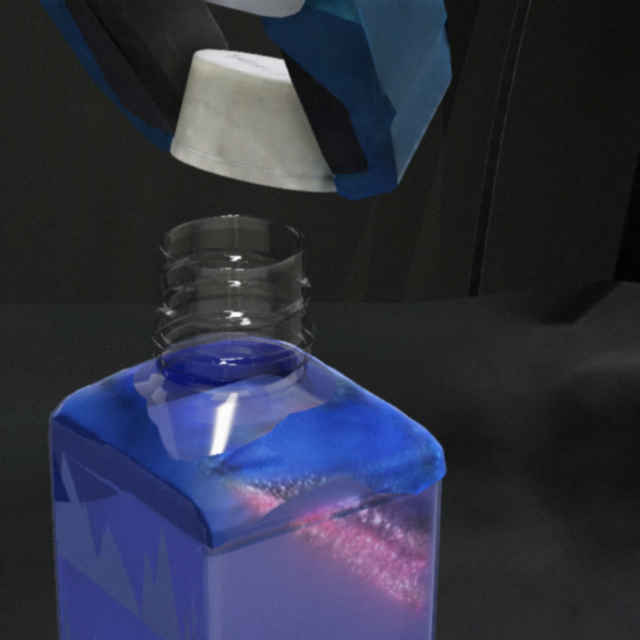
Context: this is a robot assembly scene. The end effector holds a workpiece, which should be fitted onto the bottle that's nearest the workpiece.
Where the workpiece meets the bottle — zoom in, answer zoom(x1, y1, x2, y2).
zoom(30, 0, 400, 370)
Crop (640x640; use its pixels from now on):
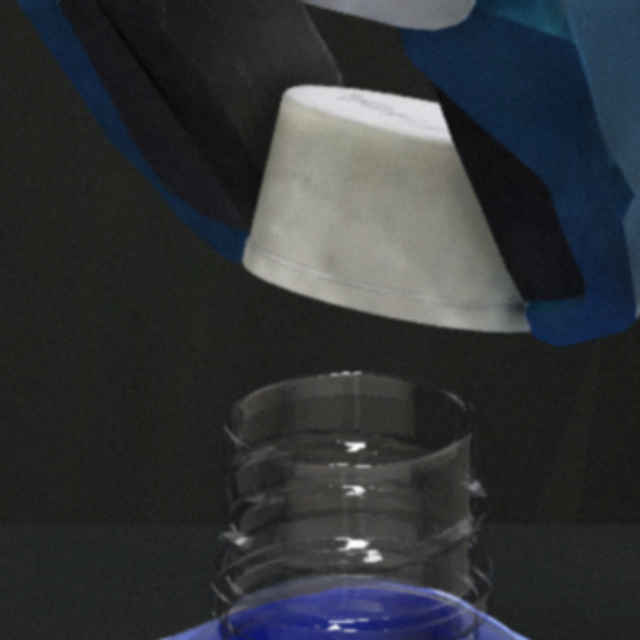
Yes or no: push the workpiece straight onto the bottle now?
No. Swing the workpiece's tail end 11.5 deg left and 11.3 deg to the near side, pivoting on its bottom. Shift the workpiece 6.0 mm left and 4.1 mm to the near side. Then guide it straight on.
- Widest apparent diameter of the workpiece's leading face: 311 px
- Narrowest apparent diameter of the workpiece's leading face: 50 px
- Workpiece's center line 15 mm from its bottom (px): (417, 180)
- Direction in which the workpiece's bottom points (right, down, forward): [-0.20, 0.95, 0.22]
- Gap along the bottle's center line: 15.7 mm
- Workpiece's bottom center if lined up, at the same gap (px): (348, 304)
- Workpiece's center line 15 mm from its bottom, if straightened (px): (394, 184)
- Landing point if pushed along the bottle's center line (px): (395, 403)
